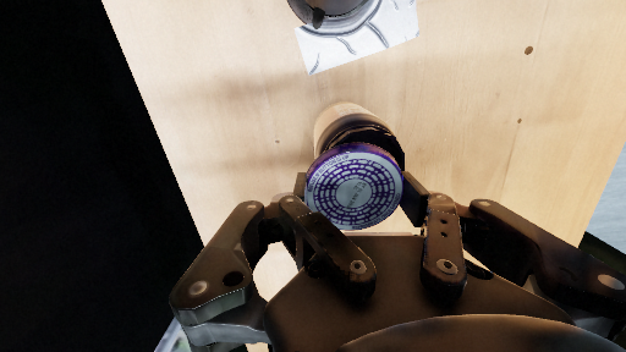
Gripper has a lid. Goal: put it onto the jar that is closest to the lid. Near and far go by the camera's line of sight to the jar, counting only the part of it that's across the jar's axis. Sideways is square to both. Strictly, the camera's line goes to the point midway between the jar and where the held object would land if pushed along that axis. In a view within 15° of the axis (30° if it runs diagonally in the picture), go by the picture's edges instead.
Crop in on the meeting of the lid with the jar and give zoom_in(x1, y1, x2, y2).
zoom_in(280, 100, 490, 310)
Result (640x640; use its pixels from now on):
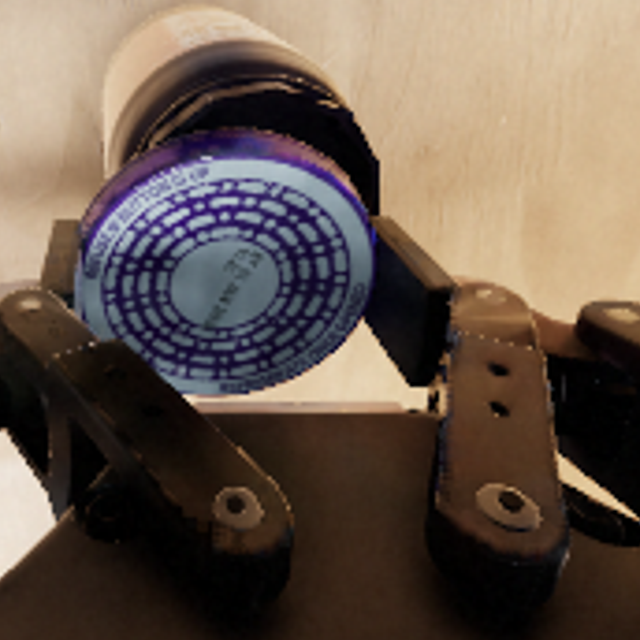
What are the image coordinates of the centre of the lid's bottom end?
(218,264)
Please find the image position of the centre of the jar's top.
(256,212)
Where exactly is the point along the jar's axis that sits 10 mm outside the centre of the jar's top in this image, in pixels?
(266,229)
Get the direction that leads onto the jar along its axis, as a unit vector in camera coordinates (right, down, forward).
[0.00, -0.41, 0.91]
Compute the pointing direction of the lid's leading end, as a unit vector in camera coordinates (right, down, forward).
[0.00, -0.52, 0.85]
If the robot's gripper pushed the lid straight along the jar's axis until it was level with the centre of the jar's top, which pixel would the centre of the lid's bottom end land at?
(210,242)
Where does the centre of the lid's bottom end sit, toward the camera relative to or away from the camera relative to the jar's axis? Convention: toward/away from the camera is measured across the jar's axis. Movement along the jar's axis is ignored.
away
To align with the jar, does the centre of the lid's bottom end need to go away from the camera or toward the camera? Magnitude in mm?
toward, 2.4 mm
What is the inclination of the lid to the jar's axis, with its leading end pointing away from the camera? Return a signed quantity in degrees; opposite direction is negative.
-7
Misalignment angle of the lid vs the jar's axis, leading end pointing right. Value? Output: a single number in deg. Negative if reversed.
3
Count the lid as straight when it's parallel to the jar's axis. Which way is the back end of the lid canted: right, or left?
It's canted left.
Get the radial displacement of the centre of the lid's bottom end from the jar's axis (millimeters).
13.1 mm
